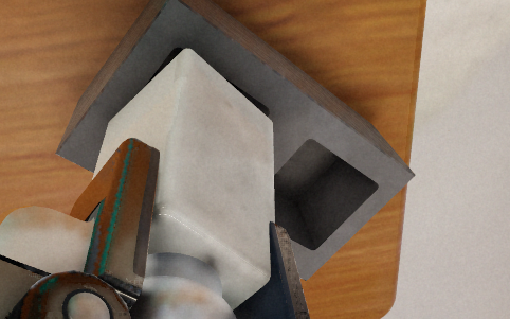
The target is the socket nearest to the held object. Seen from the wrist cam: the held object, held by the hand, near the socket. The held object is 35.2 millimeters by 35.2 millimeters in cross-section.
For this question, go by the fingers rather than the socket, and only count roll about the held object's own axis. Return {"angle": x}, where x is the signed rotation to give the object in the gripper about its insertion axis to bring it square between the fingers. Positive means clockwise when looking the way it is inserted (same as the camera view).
{"angle": -6}
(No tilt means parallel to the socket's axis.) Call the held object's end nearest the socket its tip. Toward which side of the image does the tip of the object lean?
Right
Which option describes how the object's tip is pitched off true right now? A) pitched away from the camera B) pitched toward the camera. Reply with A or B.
B
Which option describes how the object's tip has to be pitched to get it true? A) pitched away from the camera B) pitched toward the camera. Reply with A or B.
A
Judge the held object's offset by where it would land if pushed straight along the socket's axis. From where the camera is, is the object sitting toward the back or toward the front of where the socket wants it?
front
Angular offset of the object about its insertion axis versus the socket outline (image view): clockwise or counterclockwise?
clockwise
